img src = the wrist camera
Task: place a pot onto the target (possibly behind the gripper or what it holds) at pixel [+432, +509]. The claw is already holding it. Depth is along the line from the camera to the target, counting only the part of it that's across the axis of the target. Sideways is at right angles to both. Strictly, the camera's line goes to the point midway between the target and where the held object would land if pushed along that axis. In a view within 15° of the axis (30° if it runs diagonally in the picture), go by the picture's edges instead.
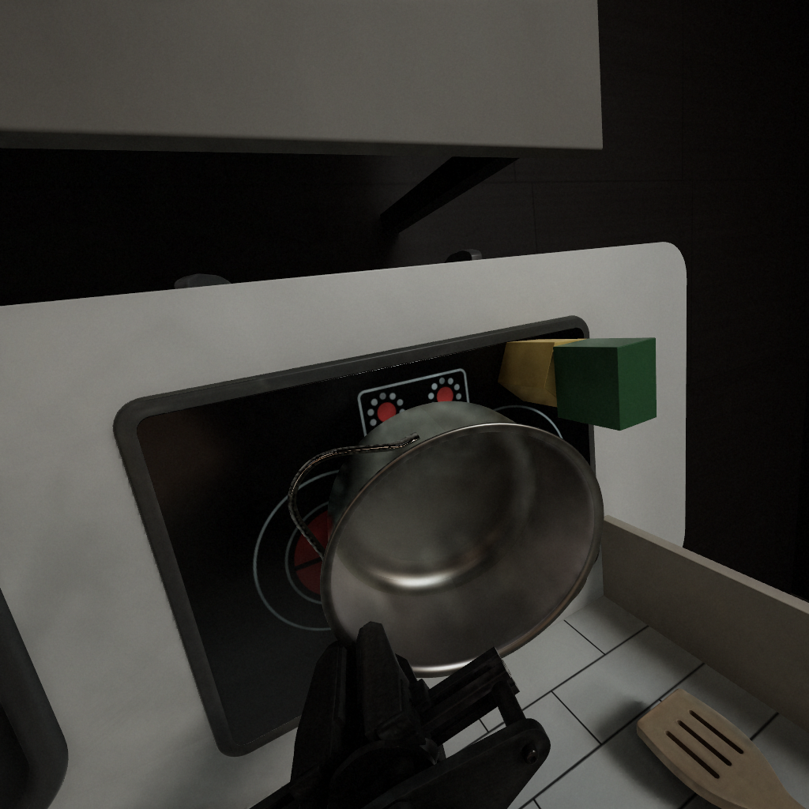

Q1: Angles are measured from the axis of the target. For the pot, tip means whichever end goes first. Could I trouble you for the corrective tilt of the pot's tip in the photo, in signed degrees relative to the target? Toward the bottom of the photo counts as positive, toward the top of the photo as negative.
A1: +14°
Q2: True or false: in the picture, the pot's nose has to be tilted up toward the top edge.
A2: False
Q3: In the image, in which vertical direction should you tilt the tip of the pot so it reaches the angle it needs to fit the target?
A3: Down
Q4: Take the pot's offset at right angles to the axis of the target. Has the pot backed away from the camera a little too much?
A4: No
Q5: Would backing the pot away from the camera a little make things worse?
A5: No
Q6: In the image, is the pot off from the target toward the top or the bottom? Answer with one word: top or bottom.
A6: top
